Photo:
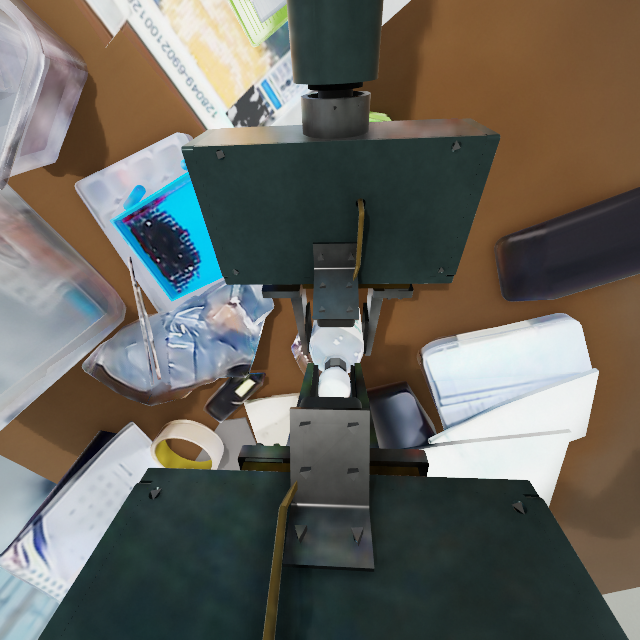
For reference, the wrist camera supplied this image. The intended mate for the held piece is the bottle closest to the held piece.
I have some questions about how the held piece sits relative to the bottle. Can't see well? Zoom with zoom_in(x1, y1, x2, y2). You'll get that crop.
zoom_in(290, 310, 390, 410)
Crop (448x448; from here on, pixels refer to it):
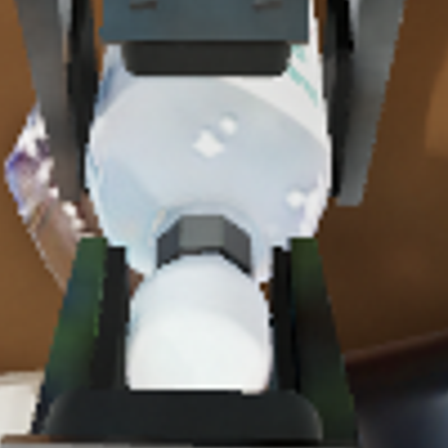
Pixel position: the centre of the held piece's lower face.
(199, 321)
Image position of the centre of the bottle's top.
(204, 288)
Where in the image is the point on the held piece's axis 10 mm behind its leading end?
(197, 357)
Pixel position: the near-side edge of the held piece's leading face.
(200, 258)
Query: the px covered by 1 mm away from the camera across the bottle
4.8
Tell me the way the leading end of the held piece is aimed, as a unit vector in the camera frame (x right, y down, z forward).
[0.07, -0.35, 0.94]
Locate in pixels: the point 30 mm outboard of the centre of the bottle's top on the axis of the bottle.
(201, 420)
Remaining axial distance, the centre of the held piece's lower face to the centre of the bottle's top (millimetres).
11.8 mm
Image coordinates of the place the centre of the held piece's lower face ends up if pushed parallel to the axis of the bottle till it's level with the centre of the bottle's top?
(200, 273)
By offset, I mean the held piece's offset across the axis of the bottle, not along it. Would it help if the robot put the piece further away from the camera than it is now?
Yes
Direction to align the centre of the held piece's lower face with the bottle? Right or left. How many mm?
0.7 mm right
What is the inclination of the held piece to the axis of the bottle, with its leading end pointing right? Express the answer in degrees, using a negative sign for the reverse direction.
0
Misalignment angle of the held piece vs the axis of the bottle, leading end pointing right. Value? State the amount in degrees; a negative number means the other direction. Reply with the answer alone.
0
